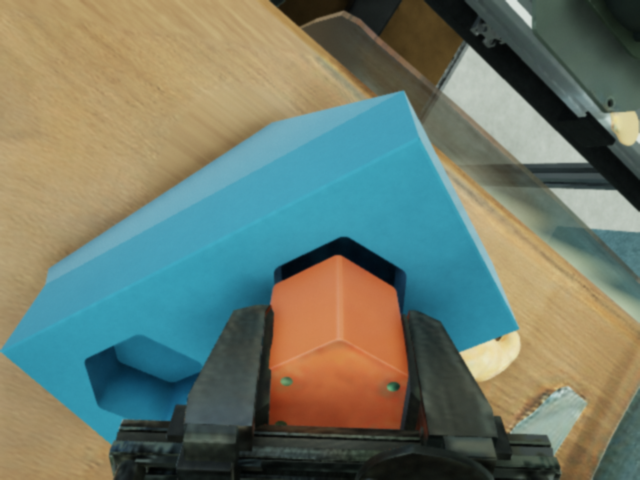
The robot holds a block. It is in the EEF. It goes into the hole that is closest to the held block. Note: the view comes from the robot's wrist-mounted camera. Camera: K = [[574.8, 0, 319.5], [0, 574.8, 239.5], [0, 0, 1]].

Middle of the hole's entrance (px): (340, 300)
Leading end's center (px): (335, 314)
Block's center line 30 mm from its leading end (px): (335, 381)
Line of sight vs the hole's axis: 39°
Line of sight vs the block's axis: 37°
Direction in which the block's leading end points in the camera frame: [0.02, -0.50, 0.87]
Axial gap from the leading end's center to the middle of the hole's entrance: 2.0 mm
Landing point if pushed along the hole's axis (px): (335, 310)
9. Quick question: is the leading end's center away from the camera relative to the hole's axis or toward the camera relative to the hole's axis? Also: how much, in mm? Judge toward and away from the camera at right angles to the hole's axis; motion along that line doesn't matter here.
Away, 4.2 mm
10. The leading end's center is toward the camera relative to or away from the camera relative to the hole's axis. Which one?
Away
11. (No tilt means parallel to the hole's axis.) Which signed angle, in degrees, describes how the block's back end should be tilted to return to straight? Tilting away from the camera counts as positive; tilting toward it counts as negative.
+3°
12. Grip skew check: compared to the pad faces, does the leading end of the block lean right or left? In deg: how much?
0°
